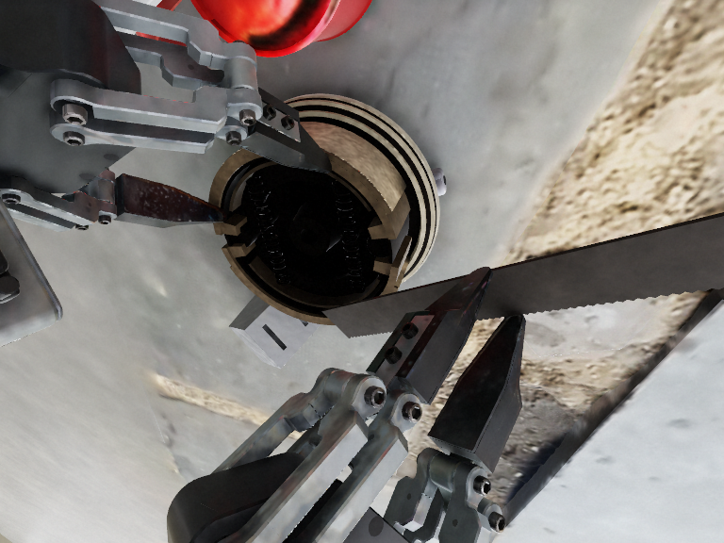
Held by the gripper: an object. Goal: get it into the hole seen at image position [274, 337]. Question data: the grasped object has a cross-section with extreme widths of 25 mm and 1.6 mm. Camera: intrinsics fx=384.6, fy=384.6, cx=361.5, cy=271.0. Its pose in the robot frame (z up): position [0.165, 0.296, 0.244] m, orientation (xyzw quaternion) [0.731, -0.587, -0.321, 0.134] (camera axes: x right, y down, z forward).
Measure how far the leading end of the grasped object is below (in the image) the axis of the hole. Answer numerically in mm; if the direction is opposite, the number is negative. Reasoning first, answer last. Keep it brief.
Leading end at (336, 324), hole at (274, 337)
Gap along the axis ≈ 101.2 mm
Pushed straight in, it lands at (272, 316)
Its miss has a component of 20.3 px toward the top of the picture
Scale that way ≈ 1.23 px/mm
Offset = 20.3 / 1.23 = 16.5 mm
=> -16.5

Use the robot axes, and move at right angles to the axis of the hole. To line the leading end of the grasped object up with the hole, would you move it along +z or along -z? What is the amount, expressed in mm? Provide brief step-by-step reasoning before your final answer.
Move toward the bottom of the picture ≈ 16.5 mm, along [-0.65, -0.13, 0.75]
Move to the far side ≈ 5.6 mm, along [-0.45, -0.73, -0.52]
z: 16.5 × 0.75 + 5.6 × -0.52 = 9.5 mm
=> +z, 9.5 mm

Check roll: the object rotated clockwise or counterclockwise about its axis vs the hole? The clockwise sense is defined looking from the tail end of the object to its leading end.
Counterclockwise

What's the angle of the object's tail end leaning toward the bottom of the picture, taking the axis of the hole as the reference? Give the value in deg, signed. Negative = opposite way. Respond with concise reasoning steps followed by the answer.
Leading end at (336, 324)
50 mm back along its center line: (392, 313)
If it were straight, that would be at (387, 330)
The difference has a component of 17.8 px toward the top of the picture
At about 1.98 px/mm, that's 17.8 / 1.98 = 9.0 mm
Its tail end leans asin(9.0 / 50) = 10° that way, so its leading end points toward the bottom of the picture
=> -10

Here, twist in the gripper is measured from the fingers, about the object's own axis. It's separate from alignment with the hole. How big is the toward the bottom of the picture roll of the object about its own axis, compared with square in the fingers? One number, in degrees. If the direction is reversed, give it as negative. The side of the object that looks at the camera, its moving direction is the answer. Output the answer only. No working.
3

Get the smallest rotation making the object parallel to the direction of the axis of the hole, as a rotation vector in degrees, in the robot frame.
[-7, -8, -3]

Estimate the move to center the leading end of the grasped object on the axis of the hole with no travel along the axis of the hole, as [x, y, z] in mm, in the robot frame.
[-13.2, -6.2, 9.4]

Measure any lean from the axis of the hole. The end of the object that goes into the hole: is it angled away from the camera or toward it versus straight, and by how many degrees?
Toward the camera, 3°

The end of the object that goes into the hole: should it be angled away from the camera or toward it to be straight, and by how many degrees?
Away from the camera, 3°

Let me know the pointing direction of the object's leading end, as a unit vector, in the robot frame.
[-0.70, 0.67, -0.25]

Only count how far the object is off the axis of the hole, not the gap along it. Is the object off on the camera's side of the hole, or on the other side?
the camera's side

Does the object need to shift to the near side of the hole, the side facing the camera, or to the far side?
far
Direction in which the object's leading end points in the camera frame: [-0.63, 0.21, 0.75]
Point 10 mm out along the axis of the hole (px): (279, 338)
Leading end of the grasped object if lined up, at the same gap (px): (338, 352)
